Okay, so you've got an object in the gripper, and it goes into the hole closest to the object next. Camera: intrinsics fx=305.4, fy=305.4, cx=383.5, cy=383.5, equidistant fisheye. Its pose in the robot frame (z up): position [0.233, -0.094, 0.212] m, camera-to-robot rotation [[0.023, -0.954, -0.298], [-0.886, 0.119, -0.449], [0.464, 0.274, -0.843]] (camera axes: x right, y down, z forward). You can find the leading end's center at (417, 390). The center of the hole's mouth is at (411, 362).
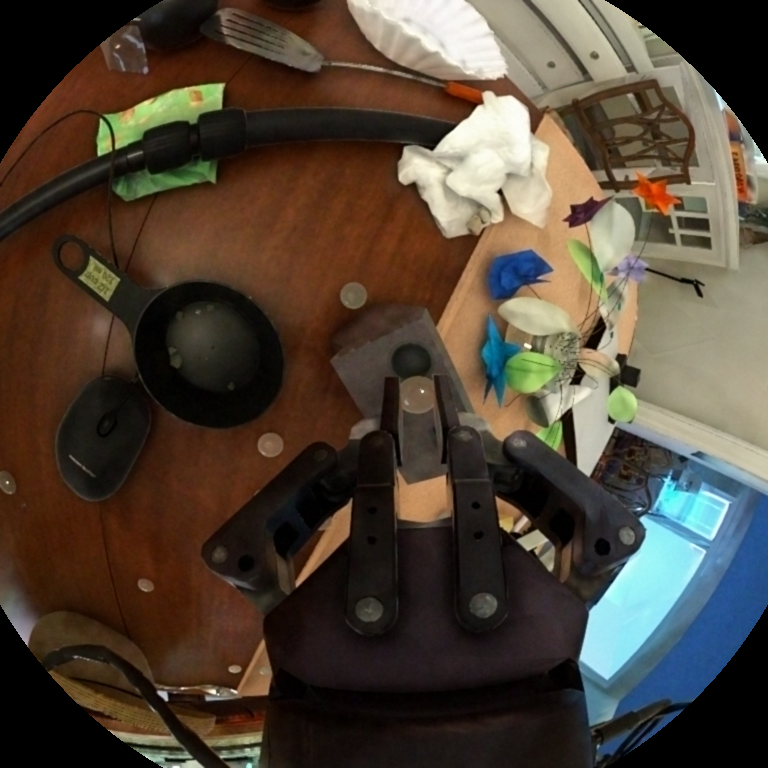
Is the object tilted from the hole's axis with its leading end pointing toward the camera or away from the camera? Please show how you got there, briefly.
Leading end at (417, 390)
10 mm back along its center line: (417, 403)
If it were straight, that would be at (414, 400)
The difference has a component of 2.0 px away from the camera
At about 1.92 px/mm, that's 2.0 / 1.92 = 1.0 mm
Its rear end leans asin(1.0 / 10) = 6° that way, so its leading end points toward the camera
Final answer: Toward

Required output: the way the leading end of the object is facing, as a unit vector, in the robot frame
[0.30, -0.49, -0.82]

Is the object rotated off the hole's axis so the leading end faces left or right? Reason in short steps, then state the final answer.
Leading end at (417, 390)
10 mm back along its center line: (417, 403)
If it were straight, that would be at (414, 400)
The difference has a component of 3.8 px right
At about 2.21 px/mm, that's 3.8 / 2.21 = 1.7 mm
Its rear end leans asin(1.7 / 10) = 10° that way, so its leading end points left
Final answer: Left

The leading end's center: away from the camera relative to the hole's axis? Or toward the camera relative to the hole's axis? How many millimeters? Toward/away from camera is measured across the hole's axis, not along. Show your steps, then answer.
Leading end at (417, 390), hole at (411, 362)
Gap along the axis ≈ 20.1 mm
Pushed straight in, it lands at (421, 373)
Its miss has a component of 7.6 px away from the camera
Scale that way ≈ 1.71 px/mm
Offset = 7.6 / 1.71 = 4.4 mm
Final answer: Away, 4.4 mm

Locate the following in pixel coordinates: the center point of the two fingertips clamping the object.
(417, 391)

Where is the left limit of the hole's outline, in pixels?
(391, 356)

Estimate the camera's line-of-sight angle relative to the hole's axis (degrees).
23 degrees

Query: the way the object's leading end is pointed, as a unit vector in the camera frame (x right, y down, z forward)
[0.06, -0.57, 0.82]
